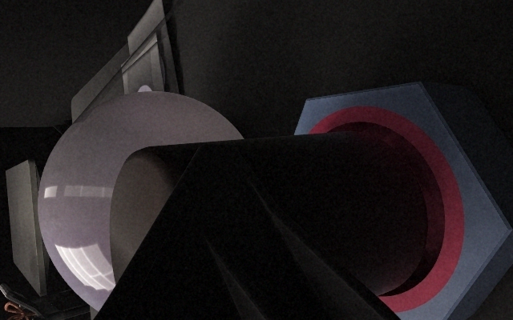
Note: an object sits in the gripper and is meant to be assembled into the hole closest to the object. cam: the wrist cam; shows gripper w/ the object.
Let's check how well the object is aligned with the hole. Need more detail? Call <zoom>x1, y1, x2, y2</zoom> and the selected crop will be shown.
<zoom>203, 10, 513, 320</zoom>
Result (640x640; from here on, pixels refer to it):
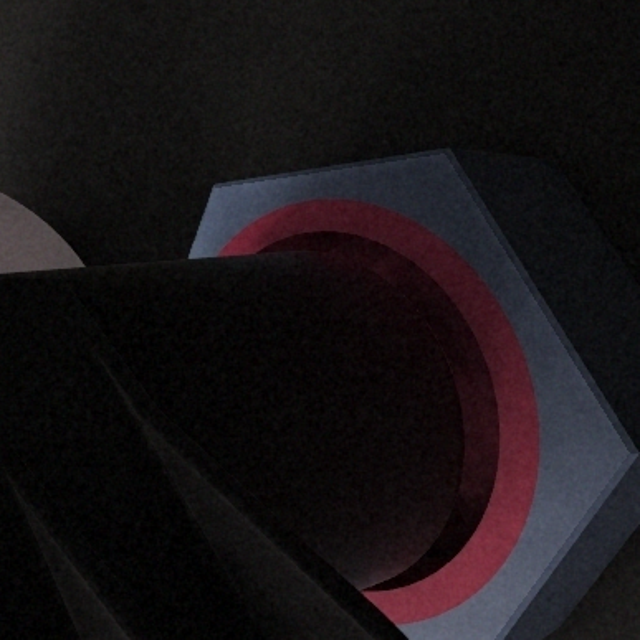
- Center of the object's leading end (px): [304, 416]
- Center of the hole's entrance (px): [320, 409]
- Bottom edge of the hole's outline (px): [371, 591]
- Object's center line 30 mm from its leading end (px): [219, 435]
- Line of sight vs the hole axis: 39°
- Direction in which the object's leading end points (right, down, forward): [0.78, -0.05, 0.62]
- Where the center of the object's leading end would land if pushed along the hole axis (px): [309, 415]
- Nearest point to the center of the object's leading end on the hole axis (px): [316, 410]
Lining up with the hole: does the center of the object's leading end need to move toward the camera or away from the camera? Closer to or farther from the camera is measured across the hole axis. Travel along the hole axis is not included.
Toward
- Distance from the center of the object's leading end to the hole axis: 4 mm
